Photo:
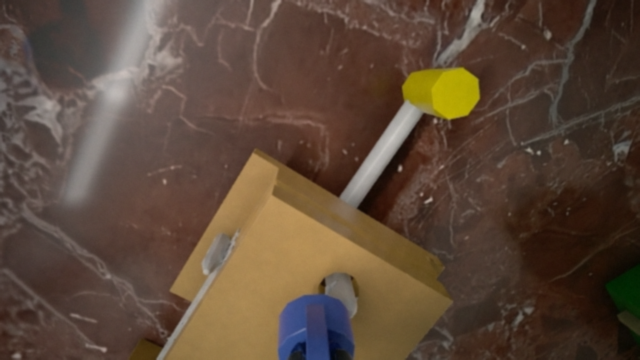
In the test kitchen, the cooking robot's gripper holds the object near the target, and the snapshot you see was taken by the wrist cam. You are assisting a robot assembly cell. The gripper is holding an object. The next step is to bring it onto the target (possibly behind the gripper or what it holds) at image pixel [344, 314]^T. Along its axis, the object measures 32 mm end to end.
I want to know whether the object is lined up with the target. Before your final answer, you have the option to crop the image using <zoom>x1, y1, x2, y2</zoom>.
<zoom>240, 220, 380, 360</zoom>
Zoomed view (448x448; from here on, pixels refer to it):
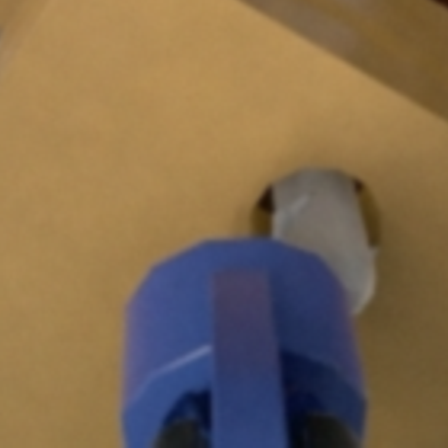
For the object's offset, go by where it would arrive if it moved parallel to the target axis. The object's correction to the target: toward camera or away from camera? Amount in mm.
Away from camera, 1.5 mm.
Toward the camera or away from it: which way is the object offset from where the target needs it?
Toward
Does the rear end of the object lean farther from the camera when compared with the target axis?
Yes
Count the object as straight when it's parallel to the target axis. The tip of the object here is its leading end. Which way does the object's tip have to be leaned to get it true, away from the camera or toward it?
Away
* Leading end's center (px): [238, 315]
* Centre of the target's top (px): [333, 301]
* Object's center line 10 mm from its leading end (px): [243, 407]
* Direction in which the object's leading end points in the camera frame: [-0.06, -0.47, 0.88]
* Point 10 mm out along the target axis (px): [345, 372]
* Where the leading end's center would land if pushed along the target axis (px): [237, 299]
